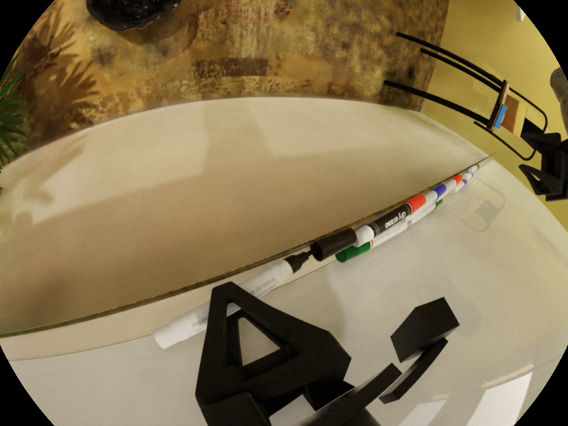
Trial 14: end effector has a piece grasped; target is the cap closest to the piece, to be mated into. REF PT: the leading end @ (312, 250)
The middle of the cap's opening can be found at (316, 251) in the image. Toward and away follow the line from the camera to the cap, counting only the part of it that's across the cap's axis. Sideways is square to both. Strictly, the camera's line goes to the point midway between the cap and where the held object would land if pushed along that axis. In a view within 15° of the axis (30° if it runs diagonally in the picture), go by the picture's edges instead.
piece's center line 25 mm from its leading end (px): (289, 266)
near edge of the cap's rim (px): (321, 249)
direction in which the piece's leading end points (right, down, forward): [0.78, -0.37, 0.50]
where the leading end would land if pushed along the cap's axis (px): (314, 250)
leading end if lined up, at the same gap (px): (315, 251)

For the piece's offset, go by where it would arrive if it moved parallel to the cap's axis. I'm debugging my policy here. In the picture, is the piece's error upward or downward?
Upward

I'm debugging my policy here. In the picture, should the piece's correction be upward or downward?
Downward

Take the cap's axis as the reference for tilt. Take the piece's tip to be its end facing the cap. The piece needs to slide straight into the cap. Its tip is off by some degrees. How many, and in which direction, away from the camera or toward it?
2 degrees, away from the camera.

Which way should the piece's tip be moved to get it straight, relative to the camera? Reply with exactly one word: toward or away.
toward

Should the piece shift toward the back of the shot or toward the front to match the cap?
Toward the front

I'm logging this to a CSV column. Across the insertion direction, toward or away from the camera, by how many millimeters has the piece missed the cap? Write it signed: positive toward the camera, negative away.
-3.1

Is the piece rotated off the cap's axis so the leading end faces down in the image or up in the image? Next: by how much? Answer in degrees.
8 degrees up
